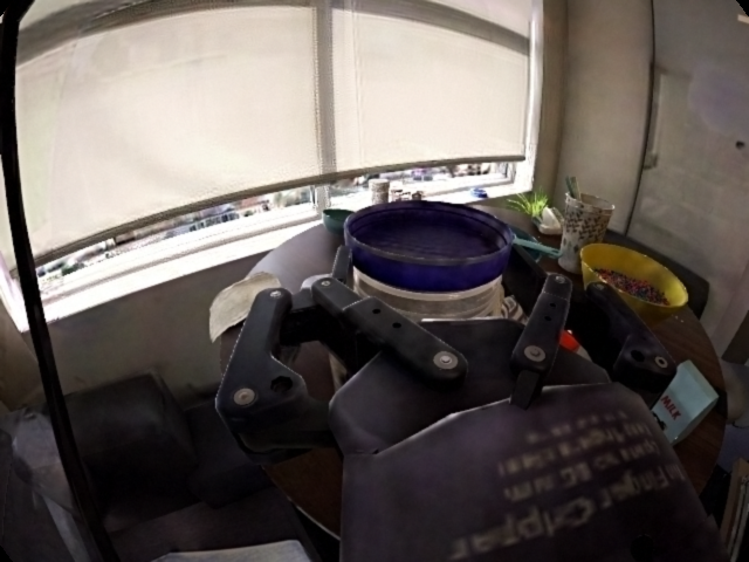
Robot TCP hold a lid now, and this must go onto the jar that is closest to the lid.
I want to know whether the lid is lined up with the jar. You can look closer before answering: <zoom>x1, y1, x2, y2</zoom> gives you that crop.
<zoom>260, 190, 540, 470</zoom>
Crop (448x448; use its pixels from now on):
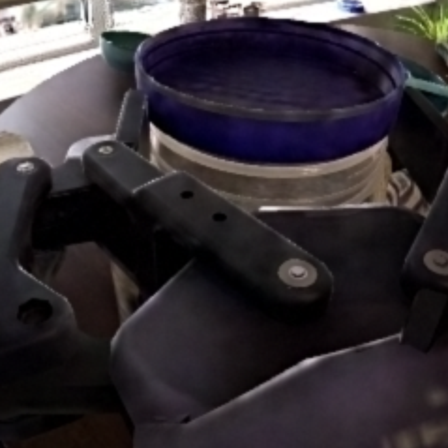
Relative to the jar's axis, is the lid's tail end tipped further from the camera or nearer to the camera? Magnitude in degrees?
1° further
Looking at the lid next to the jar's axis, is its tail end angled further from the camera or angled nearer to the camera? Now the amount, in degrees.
1° further
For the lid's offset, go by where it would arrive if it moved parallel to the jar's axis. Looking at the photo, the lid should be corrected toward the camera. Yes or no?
No
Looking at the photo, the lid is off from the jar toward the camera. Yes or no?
Yes
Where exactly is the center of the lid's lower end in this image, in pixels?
(268, 96)
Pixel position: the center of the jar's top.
(267, 101)
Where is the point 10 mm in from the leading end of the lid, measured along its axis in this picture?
(269, 70)
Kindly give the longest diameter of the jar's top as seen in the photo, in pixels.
245
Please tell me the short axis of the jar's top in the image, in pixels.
112
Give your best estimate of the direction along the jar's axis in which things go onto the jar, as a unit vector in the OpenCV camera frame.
[0.01, 0.85, 0.52]
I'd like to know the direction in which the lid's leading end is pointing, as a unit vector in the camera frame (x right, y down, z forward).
[0.01, 0.86, 0.50]
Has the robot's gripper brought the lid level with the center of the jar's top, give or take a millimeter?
no
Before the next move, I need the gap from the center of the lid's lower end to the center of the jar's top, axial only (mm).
4.3
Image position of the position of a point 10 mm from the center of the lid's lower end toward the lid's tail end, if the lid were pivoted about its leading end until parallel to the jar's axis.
(270, 70)
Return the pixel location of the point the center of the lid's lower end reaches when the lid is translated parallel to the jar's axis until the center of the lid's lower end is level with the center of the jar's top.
(267, 107)
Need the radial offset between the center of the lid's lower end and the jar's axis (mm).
5.3
